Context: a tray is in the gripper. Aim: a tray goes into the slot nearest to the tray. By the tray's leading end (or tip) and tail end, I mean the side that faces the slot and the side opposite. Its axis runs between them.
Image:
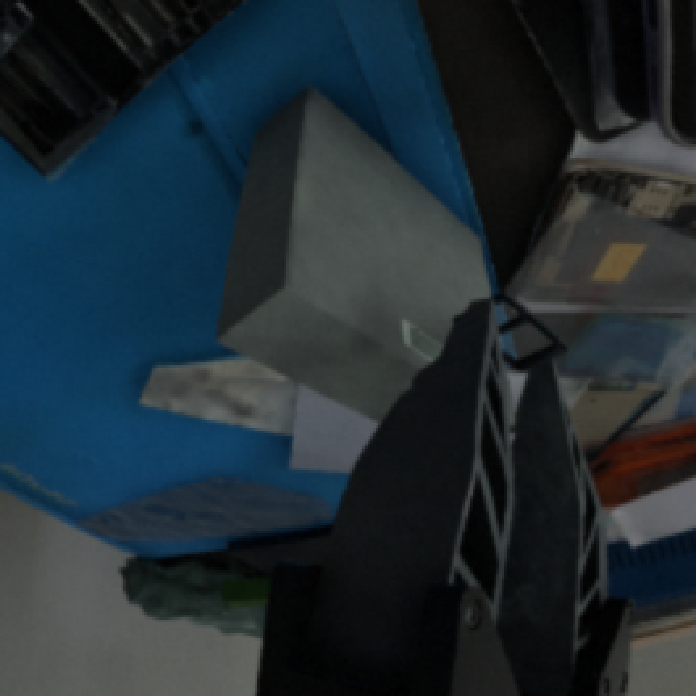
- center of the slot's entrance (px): (455, 365)
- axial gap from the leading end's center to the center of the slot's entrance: 13 mm
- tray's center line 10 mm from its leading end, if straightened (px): (523, 329)
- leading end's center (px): (486, 348)
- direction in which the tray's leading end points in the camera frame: [-0.81, 0.38, 0.44]
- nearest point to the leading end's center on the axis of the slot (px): (497, 343)

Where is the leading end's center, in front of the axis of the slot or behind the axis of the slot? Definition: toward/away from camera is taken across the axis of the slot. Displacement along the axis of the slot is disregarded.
in front

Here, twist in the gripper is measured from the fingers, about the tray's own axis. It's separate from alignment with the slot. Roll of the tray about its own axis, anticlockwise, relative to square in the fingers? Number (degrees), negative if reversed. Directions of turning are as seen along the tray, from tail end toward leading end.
1
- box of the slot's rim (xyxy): [408, 324, 495, 401]
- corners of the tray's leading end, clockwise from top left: (448, 320), (518, 367), (519, 372), (449, 325)
